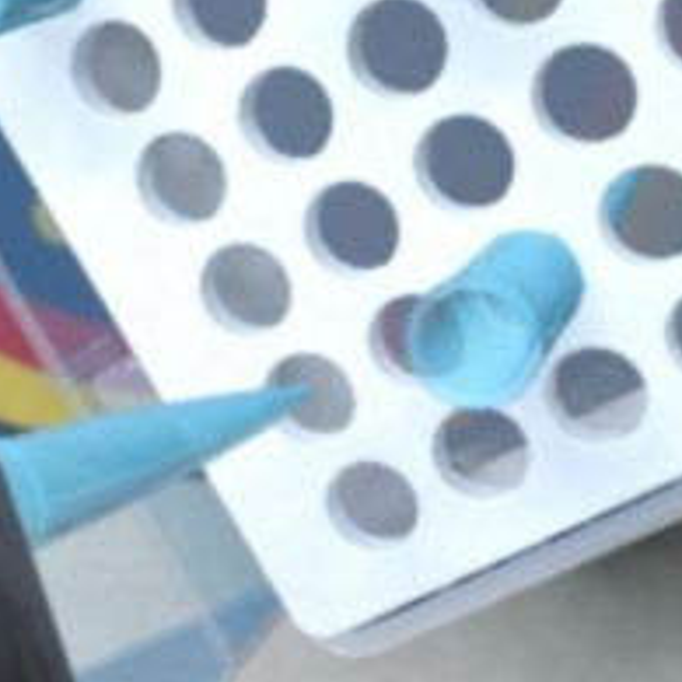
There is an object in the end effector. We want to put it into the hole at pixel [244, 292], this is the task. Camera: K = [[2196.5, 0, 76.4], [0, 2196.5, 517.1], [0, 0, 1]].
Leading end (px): (302, 394)
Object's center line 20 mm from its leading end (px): (201, 429)
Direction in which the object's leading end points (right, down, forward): [0.45, -0.18, 0.87]
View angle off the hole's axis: 23 deg
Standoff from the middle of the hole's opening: 0.006 m
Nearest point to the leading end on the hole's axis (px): (219, 310)
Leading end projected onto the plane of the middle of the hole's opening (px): (325, 373)
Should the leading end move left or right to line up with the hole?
Left
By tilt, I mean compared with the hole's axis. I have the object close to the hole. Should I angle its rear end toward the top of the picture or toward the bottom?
Bottom
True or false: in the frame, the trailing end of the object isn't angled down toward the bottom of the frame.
True
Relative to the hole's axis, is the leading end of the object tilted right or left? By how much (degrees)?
Right, 4 deg
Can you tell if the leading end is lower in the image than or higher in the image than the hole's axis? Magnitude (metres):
Lower, 0.006 m
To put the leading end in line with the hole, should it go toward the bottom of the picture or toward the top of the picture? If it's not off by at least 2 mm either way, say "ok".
Up
